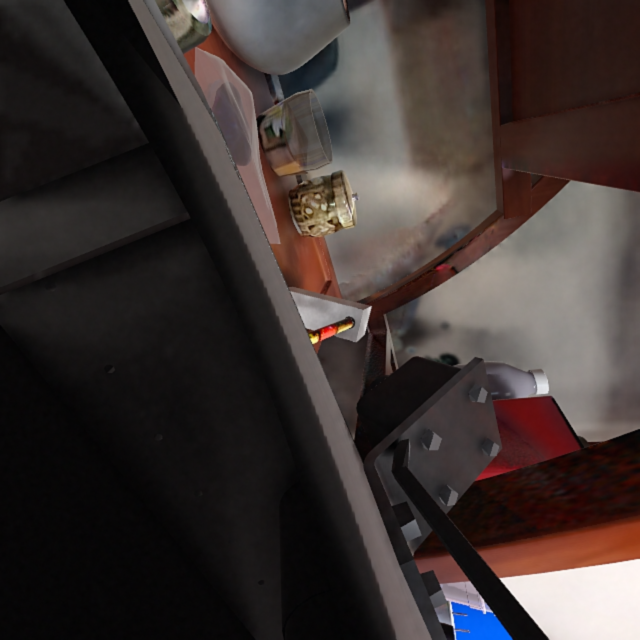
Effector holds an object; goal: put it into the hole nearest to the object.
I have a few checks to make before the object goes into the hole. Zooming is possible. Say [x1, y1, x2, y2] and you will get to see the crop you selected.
[290, 280, 390, 380]
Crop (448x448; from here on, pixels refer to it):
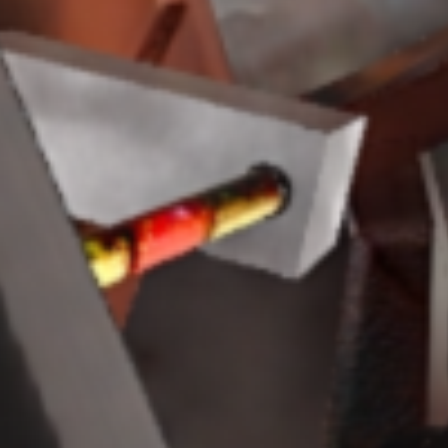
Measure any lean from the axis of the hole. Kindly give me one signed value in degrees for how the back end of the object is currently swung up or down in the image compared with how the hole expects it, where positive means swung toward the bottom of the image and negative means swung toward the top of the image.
+7°
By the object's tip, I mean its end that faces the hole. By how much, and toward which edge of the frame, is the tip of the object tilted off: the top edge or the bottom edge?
7° toward the top edge
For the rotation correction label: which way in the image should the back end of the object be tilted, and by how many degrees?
Right, 21°
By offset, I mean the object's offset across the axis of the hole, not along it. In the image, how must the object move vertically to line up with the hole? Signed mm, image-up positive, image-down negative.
-2.1 mm
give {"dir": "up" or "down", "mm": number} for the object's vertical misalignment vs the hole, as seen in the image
{"dir": "up", "mm": 2.1}
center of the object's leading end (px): x=266, y=189
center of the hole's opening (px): x=264, y=191
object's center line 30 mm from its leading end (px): x=149, y=238
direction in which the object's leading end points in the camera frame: [0.61, -0.21, 0.76]
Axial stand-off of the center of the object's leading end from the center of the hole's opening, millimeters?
Can't tell exactly when looking along the axis: roughly 0 to 24 mm. A side view would help.
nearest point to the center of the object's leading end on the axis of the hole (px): x=242, y=202
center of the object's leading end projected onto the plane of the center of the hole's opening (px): x=286, y=179
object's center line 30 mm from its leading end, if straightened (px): x=220, y=215
